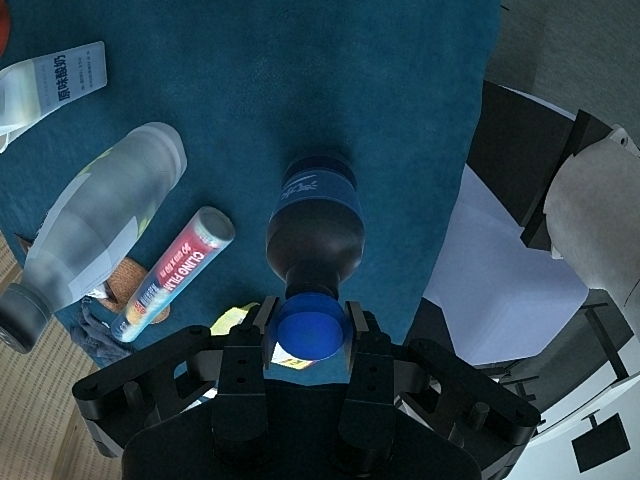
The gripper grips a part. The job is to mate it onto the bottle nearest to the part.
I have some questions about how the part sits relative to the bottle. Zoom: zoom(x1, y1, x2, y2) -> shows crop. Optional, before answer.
zoom(270, 270, 370, 370)
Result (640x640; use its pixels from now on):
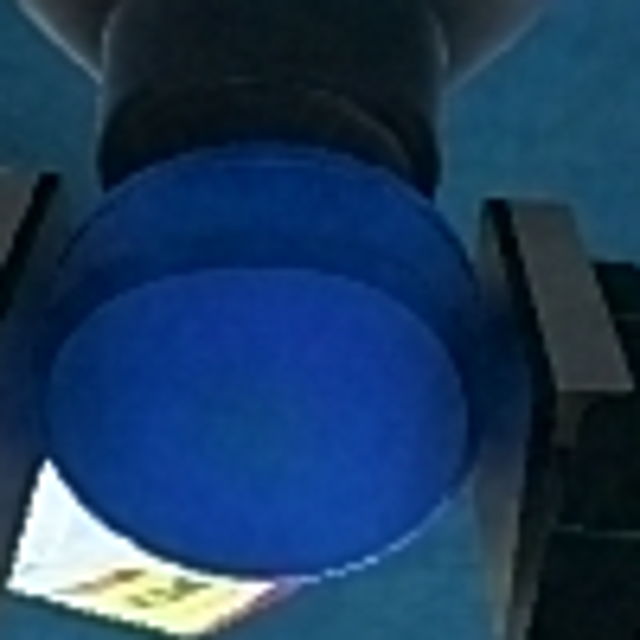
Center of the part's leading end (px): (265, 320)
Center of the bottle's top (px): (268, 190)
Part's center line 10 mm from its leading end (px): (262, 390)
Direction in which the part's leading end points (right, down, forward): [0.00, -0.29, 0.96]
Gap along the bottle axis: 7.9 mm
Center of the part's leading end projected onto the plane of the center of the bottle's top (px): (268, 244)
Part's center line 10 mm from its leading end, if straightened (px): (261, 424)

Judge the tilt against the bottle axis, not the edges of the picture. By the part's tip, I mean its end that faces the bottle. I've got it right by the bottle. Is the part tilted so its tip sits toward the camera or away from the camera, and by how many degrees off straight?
Tip away from the camera, 22°

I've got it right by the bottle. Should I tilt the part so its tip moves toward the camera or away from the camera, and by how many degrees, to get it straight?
Tip toward the camera, 22°

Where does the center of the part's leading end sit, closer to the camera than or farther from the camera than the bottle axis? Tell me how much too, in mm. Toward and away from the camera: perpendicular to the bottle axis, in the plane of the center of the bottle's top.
6.8 mm farther
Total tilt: 22°
